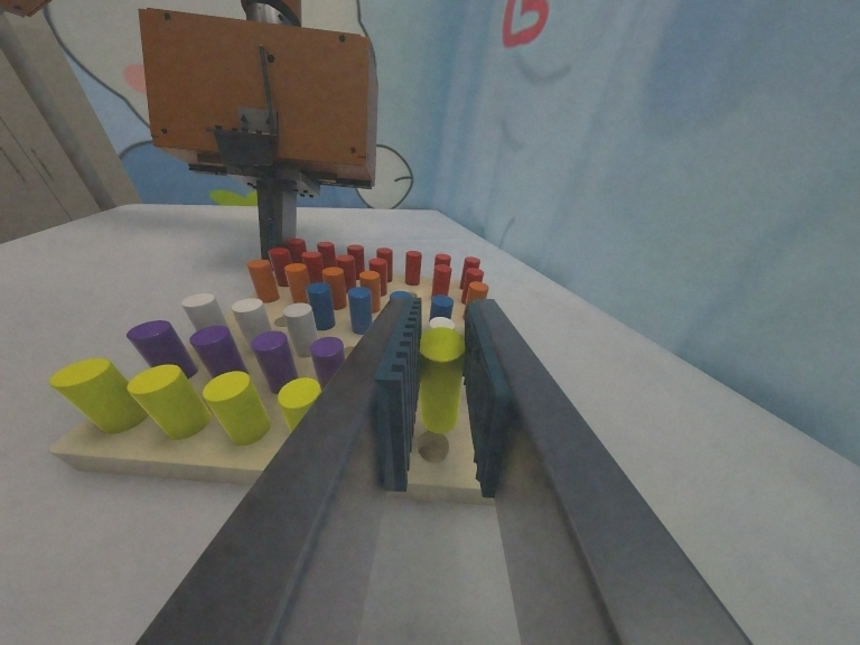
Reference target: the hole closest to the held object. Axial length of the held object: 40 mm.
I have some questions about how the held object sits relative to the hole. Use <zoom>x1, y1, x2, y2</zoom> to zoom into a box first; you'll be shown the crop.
<zoom>290, 280, 530, 520</zoom>
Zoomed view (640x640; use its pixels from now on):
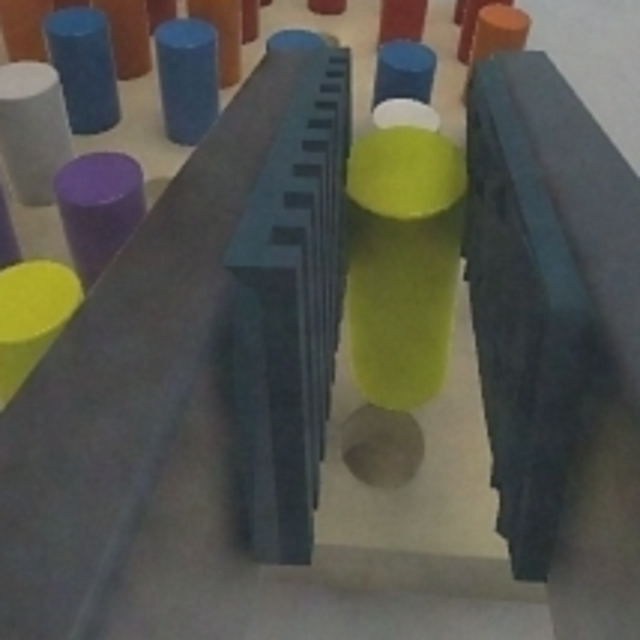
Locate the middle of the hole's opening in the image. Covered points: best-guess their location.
(382, 442)
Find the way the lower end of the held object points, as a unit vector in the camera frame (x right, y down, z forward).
[0.01, 0.77, 0.64]
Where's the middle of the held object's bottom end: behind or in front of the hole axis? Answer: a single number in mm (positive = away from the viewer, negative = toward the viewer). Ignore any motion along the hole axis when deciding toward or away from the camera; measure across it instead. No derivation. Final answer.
0
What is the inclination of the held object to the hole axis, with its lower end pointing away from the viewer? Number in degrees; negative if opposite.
5.7
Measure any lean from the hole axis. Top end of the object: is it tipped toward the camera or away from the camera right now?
toward
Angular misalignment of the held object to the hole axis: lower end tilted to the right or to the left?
right
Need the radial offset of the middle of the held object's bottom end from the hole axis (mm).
0 mm
